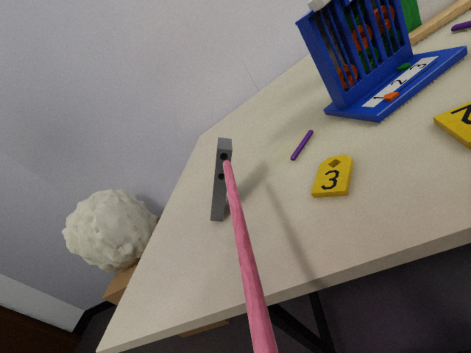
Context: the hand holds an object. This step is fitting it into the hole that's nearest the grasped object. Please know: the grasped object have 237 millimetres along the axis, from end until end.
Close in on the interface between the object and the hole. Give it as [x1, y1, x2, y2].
[190, 120, 290, 220]
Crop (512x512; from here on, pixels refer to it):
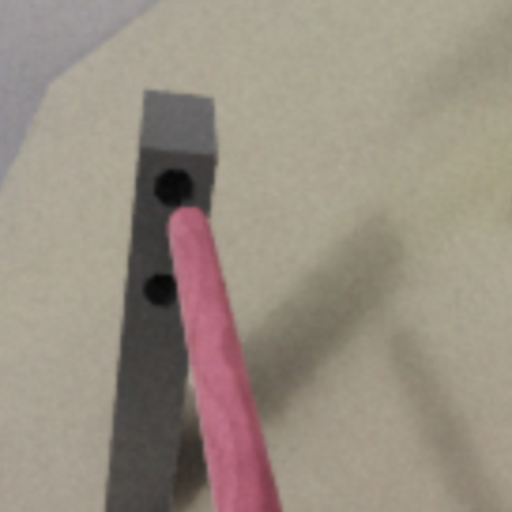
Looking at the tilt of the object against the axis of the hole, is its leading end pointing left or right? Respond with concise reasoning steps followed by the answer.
Leading end at (185, 212)
50 mm back along its center line: (208, 321)
If it were straight, that would be at (186, 324)
The difference has a component of 21.9 px right
At about 5.23 px/mm, that's 21.9 / 5.23 = 4.2 mm
Its rear end leans asin(4.2 / 50) = 5° that way, so its leading end points left
Final answer: Left
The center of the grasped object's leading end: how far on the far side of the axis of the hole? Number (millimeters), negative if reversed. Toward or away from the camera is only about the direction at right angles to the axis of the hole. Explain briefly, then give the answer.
Leading end at (185, 212), hole at (174, 188)
Gap along the axis ≈ 14.3 mm
Pushed straight in, it lands at (185, 187)
Its miss has a component of 0.8 px towards the camera
Scale that way ≈ 3.74 px/mm
Offset = 0.8 / 3.74 = 0.2 mm
Final answer: -0.2
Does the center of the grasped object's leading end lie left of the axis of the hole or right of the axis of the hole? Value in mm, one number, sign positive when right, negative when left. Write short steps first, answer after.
Leading end at (185, 212), hole at (174, 188)
Gap along the axis ≈ 14.3 mm
Pushed straight in, it lands at (185, 187)
Its miss has a component of 11.0 px right
Scale that way ≈ 4.08 px/mm
Offset = 11.0 / 4.08 = 2.7 mm
Final answer: 2.7
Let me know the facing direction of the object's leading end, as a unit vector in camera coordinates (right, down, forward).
[-0.13, -0.48, 0.87]
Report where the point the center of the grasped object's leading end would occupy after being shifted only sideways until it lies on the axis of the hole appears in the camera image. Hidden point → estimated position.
(174, 213)
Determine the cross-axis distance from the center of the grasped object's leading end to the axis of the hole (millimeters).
2.7 mm
